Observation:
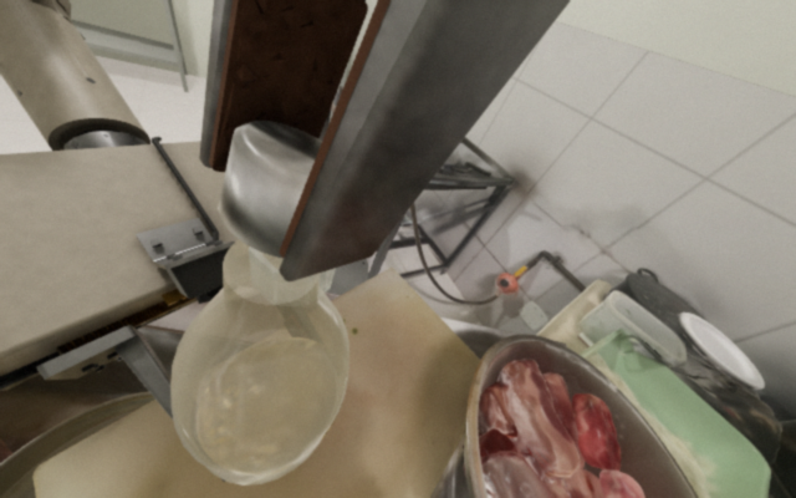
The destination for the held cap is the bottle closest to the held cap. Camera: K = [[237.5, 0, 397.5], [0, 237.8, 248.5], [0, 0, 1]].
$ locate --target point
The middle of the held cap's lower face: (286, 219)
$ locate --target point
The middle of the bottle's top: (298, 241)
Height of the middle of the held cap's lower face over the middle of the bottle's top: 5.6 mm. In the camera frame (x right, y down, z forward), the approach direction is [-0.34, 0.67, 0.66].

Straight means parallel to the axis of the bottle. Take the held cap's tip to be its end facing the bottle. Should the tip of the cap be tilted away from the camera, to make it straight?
Yes

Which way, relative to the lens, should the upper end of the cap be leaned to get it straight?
Toward the lens

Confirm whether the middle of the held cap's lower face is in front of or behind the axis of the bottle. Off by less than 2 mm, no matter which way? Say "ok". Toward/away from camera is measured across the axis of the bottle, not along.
behind

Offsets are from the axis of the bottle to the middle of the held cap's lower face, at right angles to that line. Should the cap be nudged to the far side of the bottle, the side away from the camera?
No

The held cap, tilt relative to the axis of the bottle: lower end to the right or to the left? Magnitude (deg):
14° left

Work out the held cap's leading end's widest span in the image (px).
125

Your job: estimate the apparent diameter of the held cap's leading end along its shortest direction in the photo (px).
66

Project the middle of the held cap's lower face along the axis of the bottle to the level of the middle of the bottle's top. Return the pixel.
(285, 234)
